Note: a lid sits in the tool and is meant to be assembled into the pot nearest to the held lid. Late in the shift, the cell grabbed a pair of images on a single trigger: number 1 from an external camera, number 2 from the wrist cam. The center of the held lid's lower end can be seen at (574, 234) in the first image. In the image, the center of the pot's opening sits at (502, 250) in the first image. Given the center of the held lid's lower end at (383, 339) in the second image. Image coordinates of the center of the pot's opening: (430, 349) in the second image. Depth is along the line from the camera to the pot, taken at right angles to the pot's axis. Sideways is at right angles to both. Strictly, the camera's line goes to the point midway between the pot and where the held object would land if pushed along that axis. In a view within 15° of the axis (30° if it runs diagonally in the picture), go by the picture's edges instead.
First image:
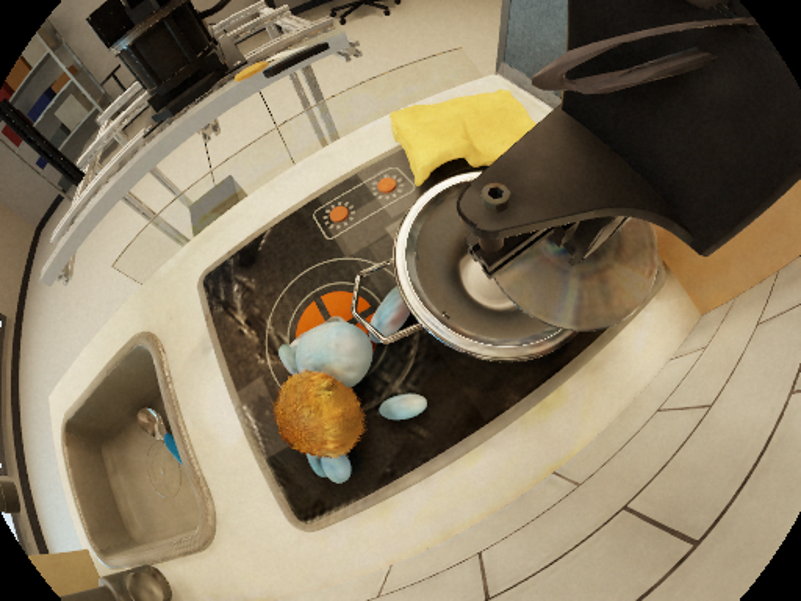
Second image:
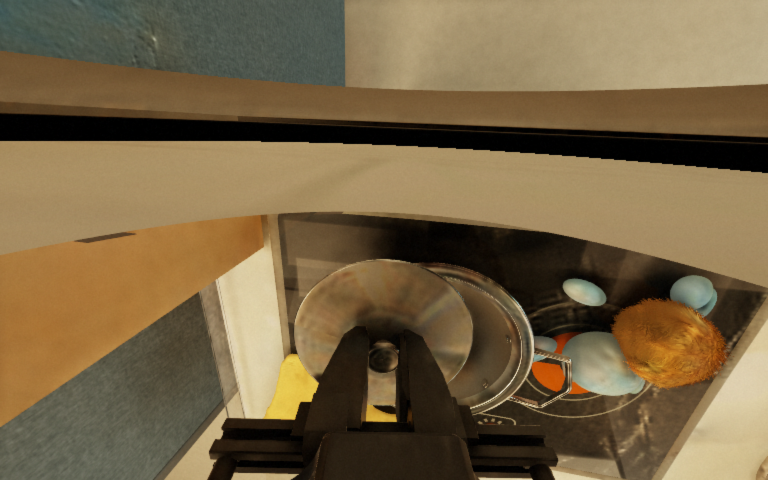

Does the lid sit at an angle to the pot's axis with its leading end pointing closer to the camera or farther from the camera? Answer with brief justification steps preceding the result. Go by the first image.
If it were straight, the lid would be seen about 39° from end-on
It's seen about 30° from end-on
Its rear end leans 39 - 30 = 9° closer to the camera, so its leading end points farther from the camera
=> farther
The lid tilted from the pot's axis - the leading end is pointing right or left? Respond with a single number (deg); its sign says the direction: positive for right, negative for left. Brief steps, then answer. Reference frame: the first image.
Leading end at (574, 234)
10 mm back along its center line: (580, 223)
If it were straight, that would be at (582, 221)
The difference has a component of 1.5 px left
At about 2.44 px/mm, that's 1.5 / 2.44 = 0.6 mm
Its rear end leans asin(0.6 / 10) = 3° that way, so its leading end points right
=> 3
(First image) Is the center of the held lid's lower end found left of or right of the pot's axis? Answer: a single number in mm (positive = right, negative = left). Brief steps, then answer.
Leading end at (574, 234), pot at (502, 250)
Gap along the axis ≈ 18.3 mm
Pushed straight in, it lands at (562, 254)
Its miss has a component of 55.9 px right
Scale that way ≈ 2.1 px/mm
Offset = 55.9 / 2.1 = 26.6 mm
=> 26.6
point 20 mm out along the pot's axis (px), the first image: (509, 226)
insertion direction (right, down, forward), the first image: [0.15, 0.34, 0.93]
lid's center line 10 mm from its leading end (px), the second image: (383, 355)
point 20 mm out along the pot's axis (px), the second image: (430, 380)
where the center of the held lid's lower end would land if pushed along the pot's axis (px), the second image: (389, 316)
